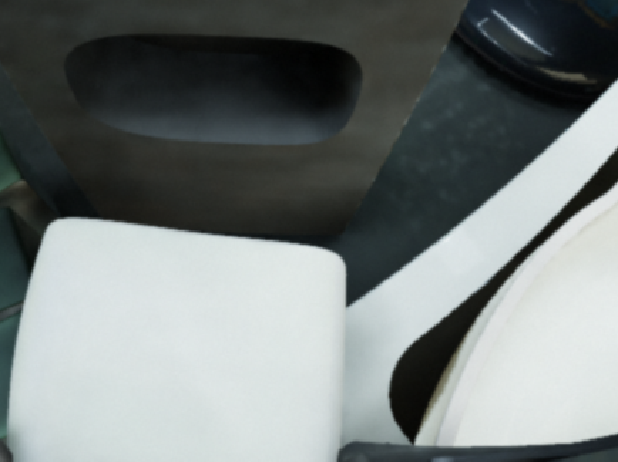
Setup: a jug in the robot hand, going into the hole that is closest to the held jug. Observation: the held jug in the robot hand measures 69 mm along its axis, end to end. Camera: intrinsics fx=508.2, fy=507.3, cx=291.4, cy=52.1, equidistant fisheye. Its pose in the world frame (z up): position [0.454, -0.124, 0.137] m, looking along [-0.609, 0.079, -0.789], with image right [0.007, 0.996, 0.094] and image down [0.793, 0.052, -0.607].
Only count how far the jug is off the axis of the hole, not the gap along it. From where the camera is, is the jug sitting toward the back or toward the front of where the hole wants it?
back
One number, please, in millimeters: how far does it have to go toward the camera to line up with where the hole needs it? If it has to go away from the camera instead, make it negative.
+5.9 mm
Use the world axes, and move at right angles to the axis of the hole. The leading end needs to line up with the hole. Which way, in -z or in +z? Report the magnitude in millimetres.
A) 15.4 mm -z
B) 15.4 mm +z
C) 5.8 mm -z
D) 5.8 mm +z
D
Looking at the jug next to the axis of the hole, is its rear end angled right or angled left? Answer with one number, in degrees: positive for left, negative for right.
+4
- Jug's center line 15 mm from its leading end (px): x=181, y=357
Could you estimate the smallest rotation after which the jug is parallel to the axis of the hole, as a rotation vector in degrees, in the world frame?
[0, 1, 4]
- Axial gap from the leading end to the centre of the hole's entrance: 23.6 mm
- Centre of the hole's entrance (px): x=210, y=97
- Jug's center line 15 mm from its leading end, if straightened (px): x=189, y=358
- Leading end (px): x=194, y=256
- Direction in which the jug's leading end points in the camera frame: [0.06, -0.78, 0.62]
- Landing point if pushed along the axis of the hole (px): x=206, y=116
